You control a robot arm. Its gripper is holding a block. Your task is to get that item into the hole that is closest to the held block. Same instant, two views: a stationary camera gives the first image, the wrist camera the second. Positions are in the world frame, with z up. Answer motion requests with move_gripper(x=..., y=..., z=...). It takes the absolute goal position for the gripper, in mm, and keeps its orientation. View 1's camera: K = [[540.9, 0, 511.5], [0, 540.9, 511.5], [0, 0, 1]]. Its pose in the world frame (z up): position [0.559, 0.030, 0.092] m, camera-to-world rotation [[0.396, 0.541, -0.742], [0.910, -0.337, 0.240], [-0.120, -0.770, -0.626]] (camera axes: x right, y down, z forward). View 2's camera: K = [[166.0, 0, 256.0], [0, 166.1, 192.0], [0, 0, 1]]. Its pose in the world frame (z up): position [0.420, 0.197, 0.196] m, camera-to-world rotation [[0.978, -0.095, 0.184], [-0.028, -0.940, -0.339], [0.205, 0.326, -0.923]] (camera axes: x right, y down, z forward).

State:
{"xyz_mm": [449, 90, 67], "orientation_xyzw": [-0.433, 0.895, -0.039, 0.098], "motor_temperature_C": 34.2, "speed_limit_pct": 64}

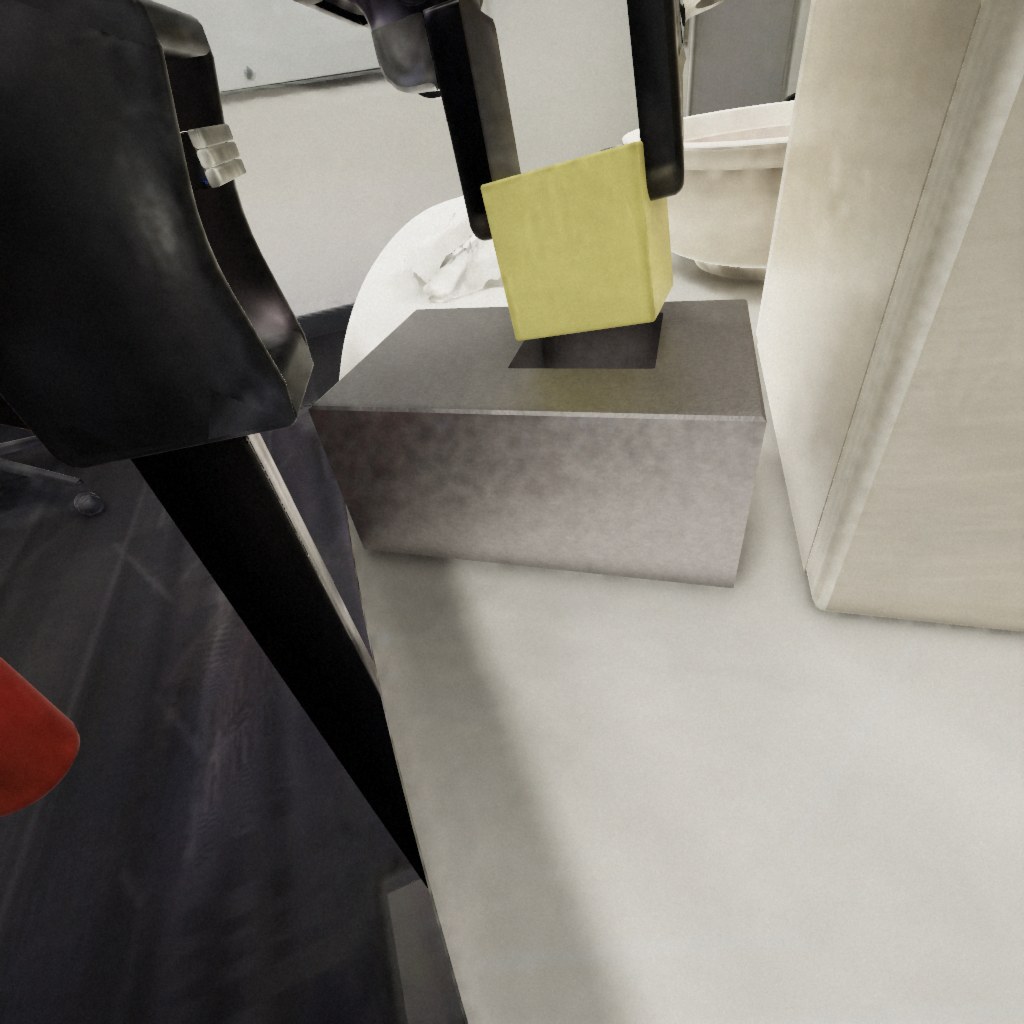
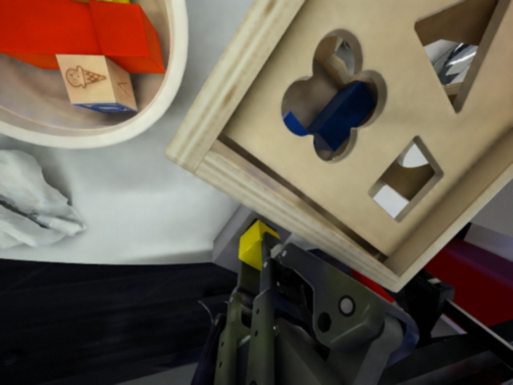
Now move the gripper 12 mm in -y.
move_gripper(x=449, y=78, z=67)

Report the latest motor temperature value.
34.2 C
